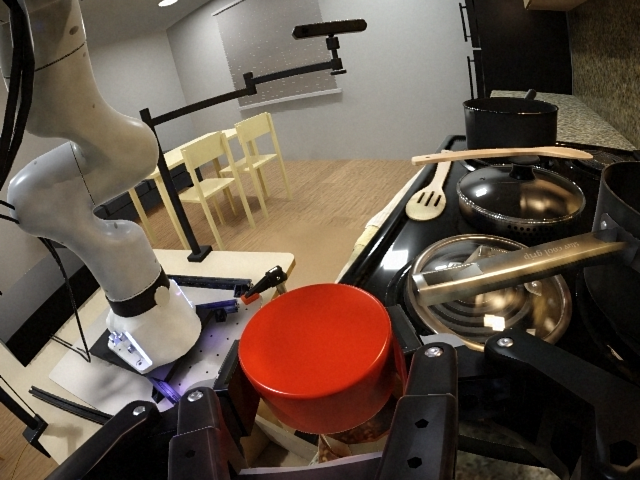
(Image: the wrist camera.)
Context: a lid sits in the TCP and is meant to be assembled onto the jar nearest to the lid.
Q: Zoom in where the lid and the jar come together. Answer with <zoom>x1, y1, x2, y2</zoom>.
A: <zoom>220, 210, 490, 480</zoom>
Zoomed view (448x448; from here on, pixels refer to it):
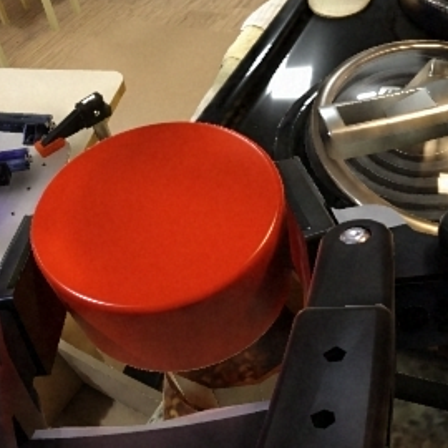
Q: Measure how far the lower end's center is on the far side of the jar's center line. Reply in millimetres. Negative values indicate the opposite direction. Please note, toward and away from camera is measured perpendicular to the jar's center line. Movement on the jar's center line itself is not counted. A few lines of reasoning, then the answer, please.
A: Lower end at x=179, y=275, jar at x=230, y=314
Gap along the axis ≈ 31.8 mm
Pushed straight on, it lands at x=199, y=333
Its miss has a component of 9.6 px toward the camera
Scale that way ≈ 2.85 px/mm
Offset = 9.6 / 2.85 = 3.4 mm
Final answer: -3.4
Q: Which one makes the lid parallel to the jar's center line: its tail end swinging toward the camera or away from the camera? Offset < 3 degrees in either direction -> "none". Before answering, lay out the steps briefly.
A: If it were straight, the lid would be seen about 36° from end-on
It's seen about 36° from end-on
Its tail end leans 36 - 36 = 0°
Final answer: none
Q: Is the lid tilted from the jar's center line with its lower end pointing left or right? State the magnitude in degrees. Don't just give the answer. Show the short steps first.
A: Lower end at x=179, y=275
20 mm back along its center line: x=160, y=226
If it were straight, that would be at x=161, y=226
The difference has a component of 1.2 px left
At about 4.56 px/mm, that's 1.2 / 4.56 = 0.3 mm
Its tail end leans asin(0.3 / 20) = 1° that way, so its lower end points right
Final answer: 1 degree right
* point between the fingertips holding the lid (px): x=167, y=218
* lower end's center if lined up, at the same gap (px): x=215, y=254
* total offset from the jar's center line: 10.7 mm
